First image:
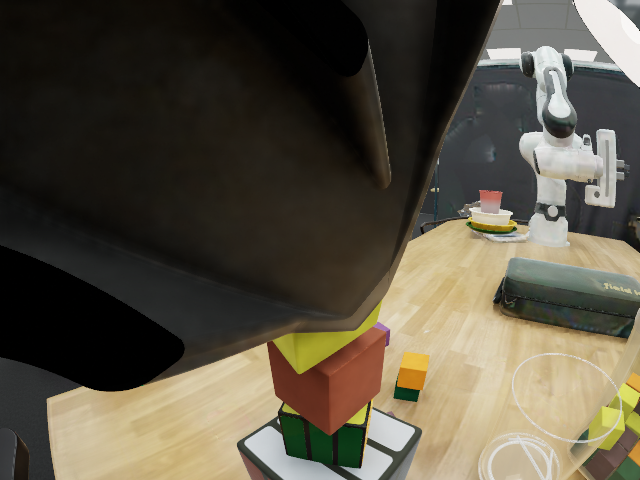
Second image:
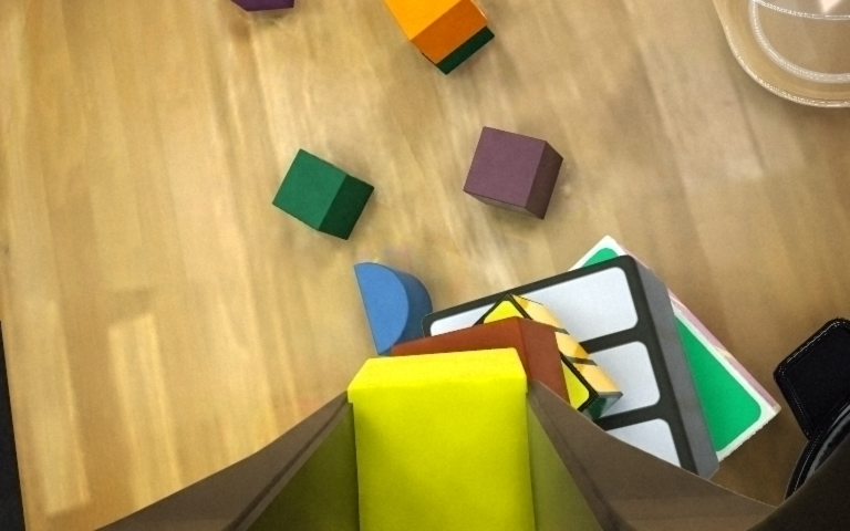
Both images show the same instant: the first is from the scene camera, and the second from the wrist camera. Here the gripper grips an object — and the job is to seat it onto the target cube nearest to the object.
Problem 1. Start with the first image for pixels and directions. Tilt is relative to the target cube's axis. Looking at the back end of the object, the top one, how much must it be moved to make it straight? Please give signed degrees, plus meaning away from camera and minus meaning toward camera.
+23°
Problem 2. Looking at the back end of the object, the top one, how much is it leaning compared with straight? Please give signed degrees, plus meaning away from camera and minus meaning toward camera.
-23°
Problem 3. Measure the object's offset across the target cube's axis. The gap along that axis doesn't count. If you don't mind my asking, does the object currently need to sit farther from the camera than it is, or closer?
farther
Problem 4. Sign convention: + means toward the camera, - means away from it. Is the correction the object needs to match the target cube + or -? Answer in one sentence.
The correction is -.
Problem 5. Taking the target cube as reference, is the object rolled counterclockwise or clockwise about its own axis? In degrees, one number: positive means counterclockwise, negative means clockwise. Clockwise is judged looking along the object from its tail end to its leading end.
-9
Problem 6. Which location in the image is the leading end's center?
[311, 317]
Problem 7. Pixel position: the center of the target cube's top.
[326, 334]
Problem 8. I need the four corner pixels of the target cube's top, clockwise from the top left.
[264, 335], [324, 306], [388, 330], [328, 376]
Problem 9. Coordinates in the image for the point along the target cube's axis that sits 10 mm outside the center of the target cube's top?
[325, 304]
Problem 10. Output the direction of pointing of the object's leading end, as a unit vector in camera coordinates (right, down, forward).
[0.00, 0.80, 0.60]
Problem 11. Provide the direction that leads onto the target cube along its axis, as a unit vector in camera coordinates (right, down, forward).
[0.03, 0.97, 0.24]
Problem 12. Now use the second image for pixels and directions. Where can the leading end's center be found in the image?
[447, 426]
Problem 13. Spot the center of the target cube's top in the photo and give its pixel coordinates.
[464, 400]
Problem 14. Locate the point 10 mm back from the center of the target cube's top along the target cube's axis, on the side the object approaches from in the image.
[444, 401]
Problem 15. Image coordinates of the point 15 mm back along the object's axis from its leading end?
[445, 449]
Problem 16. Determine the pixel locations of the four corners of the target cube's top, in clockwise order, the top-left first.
[388, 345], [517, 313], [548, 460], [413, 485]
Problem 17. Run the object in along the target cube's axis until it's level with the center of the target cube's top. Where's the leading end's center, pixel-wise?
[461, 425]
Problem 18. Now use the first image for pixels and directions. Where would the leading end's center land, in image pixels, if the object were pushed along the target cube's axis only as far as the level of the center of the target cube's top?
[312, 338]
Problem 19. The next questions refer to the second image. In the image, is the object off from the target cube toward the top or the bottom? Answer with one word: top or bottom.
bottom
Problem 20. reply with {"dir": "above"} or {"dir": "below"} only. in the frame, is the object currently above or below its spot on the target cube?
{"dir": "below"}
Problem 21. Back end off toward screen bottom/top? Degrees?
Toward screen bottom, 12°
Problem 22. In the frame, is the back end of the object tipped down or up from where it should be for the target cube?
down
